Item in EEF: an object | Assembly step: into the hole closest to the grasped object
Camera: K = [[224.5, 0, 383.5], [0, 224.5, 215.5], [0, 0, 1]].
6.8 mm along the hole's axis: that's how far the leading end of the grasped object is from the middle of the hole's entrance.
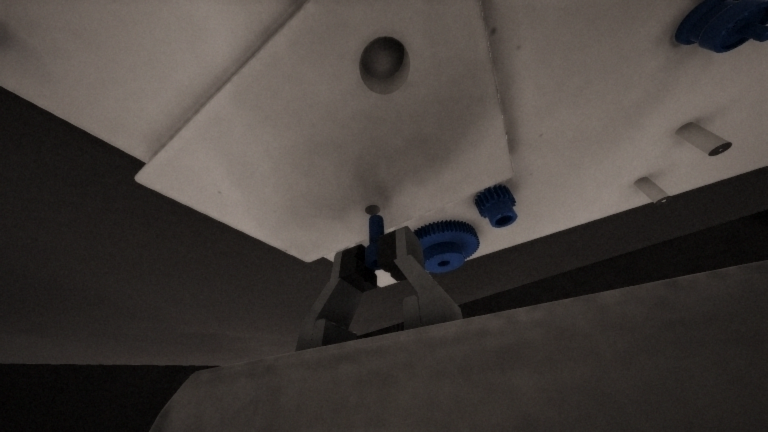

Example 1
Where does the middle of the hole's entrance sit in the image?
(372, 210)
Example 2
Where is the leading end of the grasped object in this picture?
(376, 219)
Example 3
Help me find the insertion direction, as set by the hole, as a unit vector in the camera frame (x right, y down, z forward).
[-0.08, -0.78, 0.62]
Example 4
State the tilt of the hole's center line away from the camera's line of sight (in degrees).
50°
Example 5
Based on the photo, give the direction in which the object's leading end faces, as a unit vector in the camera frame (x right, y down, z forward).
[-0.07, -0.73, 0.68]
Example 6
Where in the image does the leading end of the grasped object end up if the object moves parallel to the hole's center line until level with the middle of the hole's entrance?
(375, 210)
